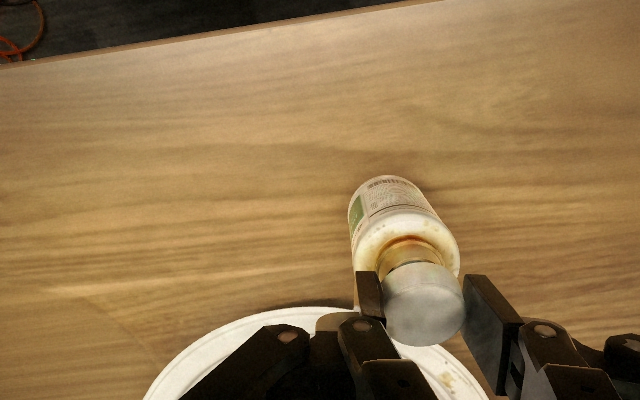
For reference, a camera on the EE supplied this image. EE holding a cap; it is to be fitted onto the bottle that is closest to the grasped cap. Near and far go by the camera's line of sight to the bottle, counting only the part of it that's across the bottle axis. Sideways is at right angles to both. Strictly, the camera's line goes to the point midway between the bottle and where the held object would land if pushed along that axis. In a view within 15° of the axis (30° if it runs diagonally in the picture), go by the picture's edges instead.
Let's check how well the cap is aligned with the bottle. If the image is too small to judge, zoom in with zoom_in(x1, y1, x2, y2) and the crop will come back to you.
zoom_in(340, 210, 500, 370)
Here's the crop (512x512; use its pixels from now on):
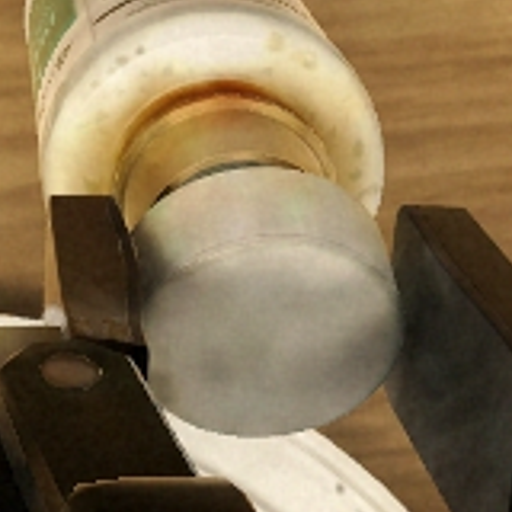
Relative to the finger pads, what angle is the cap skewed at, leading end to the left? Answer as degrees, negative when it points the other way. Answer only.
1
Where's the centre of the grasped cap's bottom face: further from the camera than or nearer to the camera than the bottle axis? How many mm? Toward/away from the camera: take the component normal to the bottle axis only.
Nearer, 1.8 mm
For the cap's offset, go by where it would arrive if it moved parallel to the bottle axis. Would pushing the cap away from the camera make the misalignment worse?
No
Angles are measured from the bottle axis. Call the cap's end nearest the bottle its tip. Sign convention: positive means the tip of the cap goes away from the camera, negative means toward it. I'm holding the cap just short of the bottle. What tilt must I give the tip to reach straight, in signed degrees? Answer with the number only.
15
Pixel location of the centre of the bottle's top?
(241, 246)
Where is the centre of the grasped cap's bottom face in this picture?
(249, 269)
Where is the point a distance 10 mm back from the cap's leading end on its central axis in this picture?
(266, 336)
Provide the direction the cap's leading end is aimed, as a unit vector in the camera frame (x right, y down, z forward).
[0.00, -0.50, 0.87]
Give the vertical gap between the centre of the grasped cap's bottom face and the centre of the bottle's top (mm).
9.2 mm
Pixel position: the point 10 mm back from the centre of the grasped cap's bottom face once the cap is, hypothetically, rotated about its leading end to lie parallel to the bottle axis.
(266, 314)
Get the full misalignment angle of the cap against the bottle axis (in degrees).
15 deg
